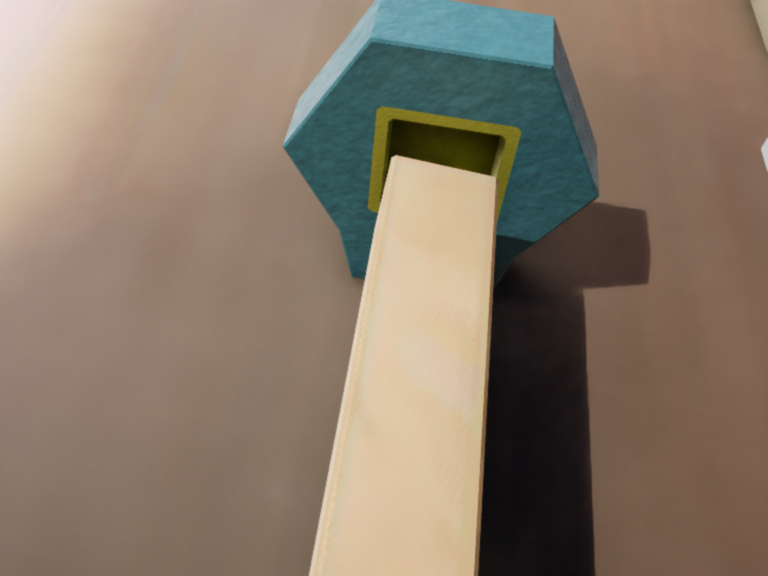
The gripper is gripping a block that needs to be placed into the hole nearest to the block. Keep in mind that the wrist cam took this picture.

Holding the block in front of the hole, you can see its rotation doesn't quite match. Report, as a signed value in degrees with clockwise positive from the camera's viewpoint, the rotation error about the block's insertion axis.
+5 degrees
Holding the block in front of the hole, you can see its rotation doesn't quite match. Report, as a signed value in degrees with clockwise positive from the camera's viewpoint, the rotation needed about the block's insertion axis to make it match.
-5 degrees
